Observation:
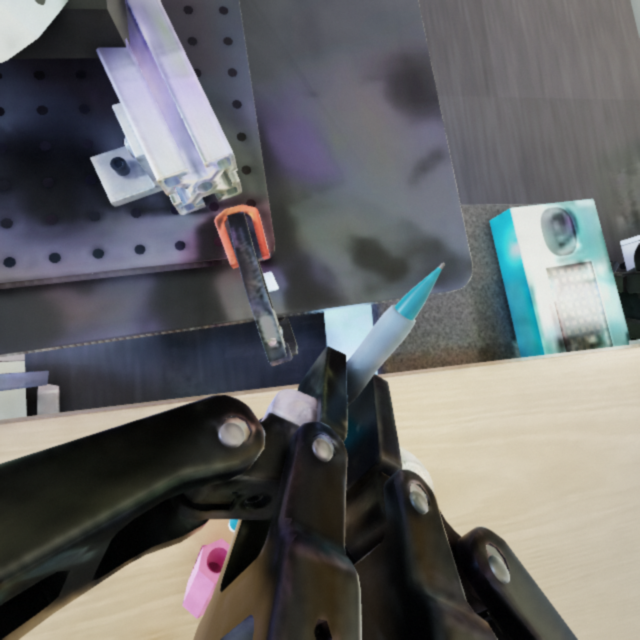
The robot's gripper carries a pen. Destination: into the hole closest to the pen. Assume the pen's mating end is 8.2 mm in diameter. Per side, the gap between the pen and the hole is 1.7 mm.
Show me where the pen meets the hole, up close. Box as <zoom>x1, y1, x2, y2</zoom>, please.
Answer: <zoom>160, 490, 260, 590</zoom>
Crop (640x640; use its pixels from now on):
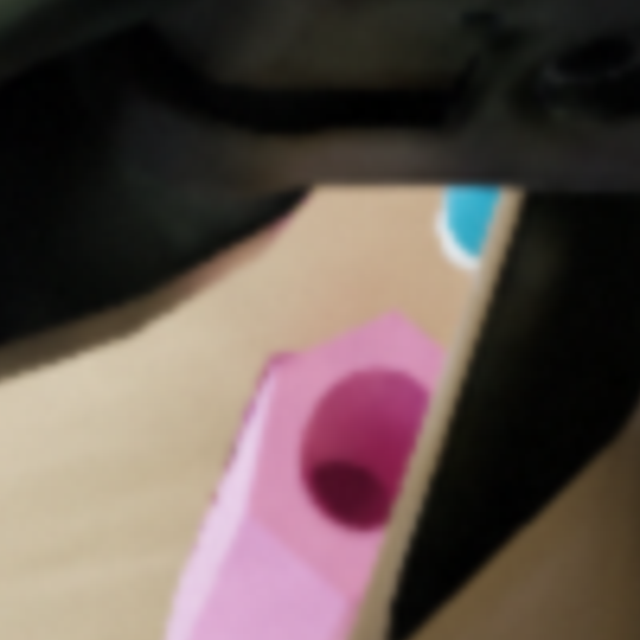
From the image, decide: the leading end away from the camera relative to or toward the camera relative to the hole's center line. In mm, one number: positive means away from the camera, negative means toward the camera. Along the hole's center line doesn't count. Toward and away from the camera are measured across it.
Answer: -1.6
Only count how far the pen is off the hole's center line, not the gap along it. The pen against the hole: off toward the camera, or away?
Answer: toward the camera
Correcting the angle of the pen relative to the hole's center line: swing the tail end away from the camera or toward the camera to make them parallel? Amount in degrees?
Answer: 2° away
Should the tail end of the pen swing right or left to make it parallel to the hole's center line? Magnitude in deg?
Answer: 8° left
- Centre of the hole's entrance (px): (372, 446)
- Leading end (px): (476, 227)
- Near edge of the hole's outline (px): (335, 524)
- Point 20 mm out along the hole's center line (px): (437, 311)
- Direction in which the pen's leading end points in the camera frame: [-0.50, 0.76, 0.42]
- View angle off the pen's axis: 30°
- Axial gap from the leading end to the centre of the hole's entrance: 34.1 mm
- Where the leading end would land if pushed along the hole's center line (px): (362, 466)
